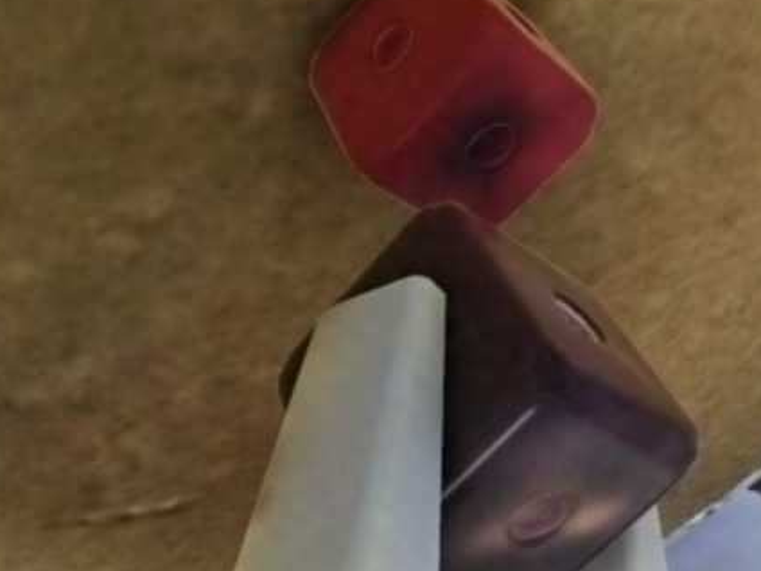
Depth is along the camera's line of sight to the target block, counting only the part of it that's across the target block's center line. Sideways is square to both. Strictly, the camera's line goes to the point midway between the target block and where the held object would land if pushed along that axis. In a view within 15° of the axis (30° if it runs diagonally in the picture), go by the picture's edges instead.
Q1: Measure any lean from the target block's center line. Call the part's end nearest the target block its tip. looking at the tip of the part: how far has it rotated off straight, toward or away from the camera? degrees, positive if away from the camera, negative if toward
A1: +8°
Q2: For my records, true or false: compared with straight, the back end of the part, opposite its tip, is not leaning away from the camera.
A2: True
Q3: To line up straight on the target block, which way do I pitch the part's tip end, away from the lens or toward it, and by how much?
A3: Toward the lens, 8°
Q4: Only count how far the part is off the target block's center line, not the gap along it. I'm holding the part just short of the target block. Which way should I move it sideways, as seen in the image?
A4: Right.
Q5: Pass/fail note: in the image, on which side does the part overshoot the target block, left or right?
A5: Left
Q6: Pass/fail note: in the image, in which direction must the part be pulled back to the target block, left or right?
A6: Right
